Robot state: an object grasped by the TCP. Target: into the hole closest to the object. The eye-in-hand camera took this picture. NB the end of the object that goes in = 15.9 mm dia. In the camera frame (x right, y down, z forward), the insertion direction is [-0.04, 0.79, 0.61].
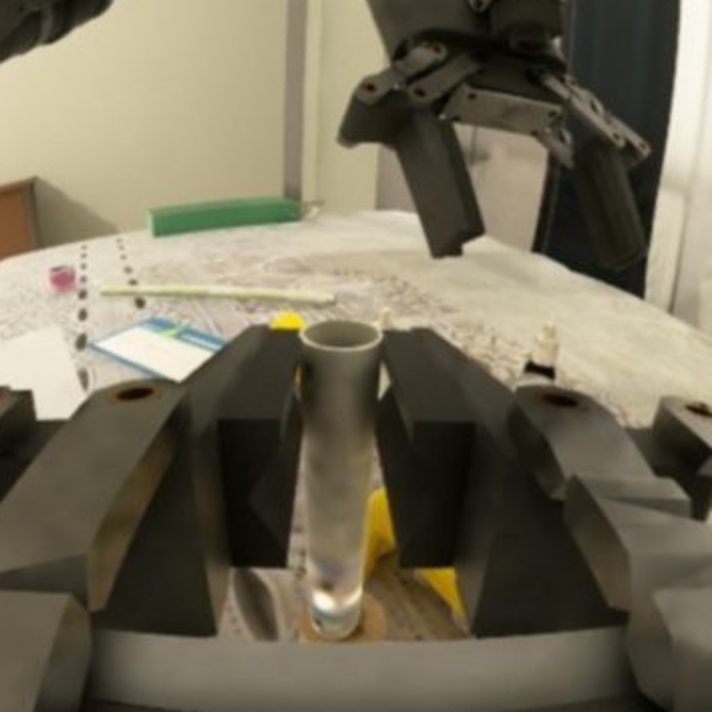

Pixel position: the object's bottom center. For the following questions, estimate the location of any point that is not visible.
(333, 624)

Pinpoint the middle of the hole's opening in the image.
(342, 619)

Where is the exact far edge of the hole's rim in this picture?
(343, 599)

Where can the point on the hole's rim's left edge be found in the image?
(317, 618)

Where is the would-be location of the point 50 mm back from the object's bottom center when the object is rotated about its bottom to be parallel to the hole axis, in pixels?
(339, 511)

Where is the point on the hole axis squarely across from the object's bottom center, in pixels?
(343, 616)

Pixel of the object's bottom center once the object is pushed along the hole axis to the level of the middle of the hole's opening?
(333, 627)

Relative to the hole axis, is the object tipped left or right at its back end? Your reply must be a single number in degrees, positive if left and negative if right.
1

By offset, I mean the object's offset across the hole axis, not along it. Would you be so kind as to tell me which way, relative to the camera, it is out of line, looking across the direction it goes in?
Toward the camera
